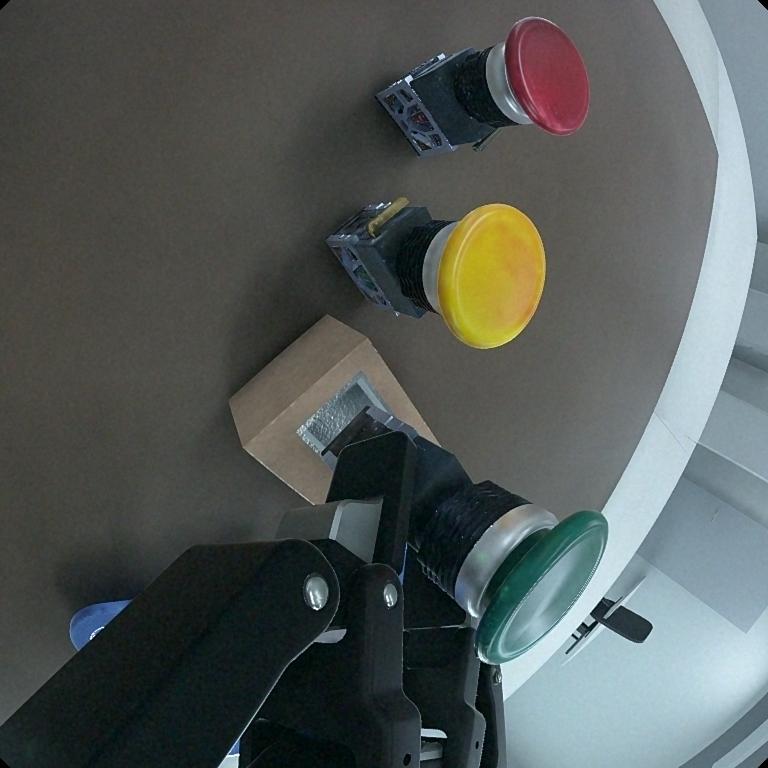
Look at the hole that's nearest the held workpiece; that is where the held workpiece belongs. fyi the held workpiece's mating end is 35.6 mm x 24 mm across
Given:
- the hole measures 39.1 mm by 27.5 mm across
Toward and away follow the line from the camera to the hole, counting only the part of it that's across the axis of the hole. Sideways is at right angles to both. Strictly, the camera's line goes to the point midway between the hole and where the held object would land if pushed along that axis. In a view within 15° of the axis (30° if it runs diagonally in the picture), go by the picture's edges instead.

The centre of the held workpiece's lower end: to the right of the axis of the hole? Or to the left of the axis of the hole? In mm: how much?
2.3 mm left
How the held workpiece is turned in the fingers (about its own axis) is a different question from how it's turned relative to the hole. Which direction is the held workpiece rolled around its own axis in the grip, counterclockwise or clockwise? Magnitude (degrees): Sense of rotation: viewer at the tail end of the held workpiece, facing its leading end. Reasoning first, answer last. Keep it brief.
Across its leading end, its midline runs from (348, 482) to (393, 437)
Square in the fingers, that would run from (348, 482) to (393, 437)
So it's rolled about 0°
So: 0°
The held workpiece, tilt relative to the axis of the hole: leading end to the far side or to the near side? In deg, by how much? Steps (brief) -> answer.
If it were straight, the held workpiece would be seen about 44° from end-on
It's seen about 38° from end-on
Its tail end leans 44 - 38 = 6° to the near side, so its leading end points to the far side
So: 6° to the far side
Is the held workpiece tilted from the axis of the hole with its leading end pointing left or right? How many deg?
5° left
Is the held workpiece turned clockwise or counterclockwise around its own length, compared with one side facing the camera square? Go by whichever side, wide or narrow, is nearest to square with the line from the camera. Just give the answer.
clockwise
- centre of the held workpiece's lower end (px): (371, 459)
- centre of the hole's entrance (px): (360, 437)
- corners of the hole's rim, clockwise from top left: (300, 431), (361, 377), (410, 442), (359, 487)
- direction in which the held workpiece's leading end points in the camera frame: [-0.50, -0.23, 0.83]
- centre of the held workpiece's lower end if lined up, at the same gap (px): (375, 454)
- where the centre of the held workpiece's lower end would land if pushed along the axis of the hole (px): (356, 442)
